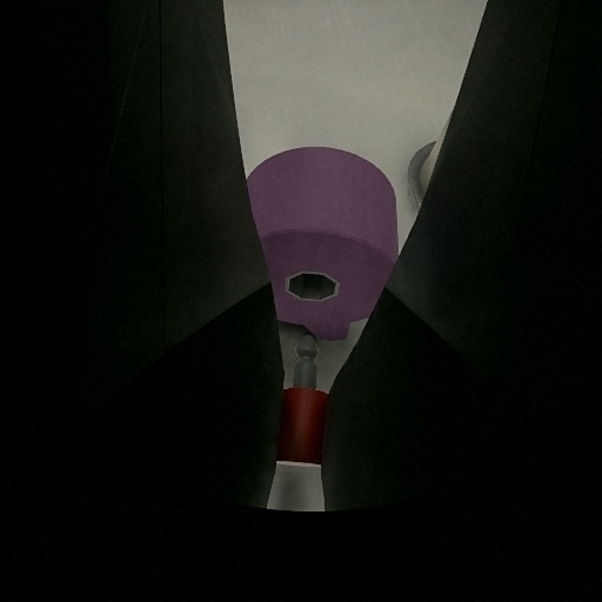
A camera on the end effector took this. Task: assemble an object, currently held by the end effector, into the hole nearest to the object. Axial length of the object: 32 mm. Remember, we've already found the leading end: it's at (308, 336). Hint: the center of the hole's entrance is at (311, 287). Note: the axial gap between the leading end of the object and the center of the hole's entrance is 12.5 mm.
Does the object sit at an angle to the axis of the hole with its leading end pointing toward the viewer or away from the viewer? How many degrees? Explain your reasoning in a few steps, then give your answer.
If it were straight, the object would be seen about 64° from end-on
It's seen about 70° from end-on
Its tail end leans 70 - 64 = 6° away from the viewer, so its leading end points toward the viewer
So: Toward, 6°

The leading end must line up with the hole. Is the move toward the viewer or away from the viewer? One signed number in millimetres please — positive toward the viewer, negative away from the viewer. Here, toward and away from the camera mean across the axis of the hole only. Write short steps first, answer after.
Leading end at (308, 336), hole at (311, 287)
Gap along the axis ≈ 12.5 mm
Pushed straight in, it lands at (311, 295)
Its miss has a component of 8.2 px away from the viewer
Scale that way ≈ 1.93 px/mm
Offset = 8.2 / 1.93 = 4.2 mm
So: 4.2
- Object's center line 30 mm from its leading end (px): (298, 457)
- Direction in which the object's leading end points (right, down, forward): [0.08, -0.90, 0.43]
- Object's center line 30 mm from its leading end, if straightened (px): (299, 455)
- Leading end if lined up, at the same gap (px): (308, 328)
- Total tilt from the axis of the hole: 5°
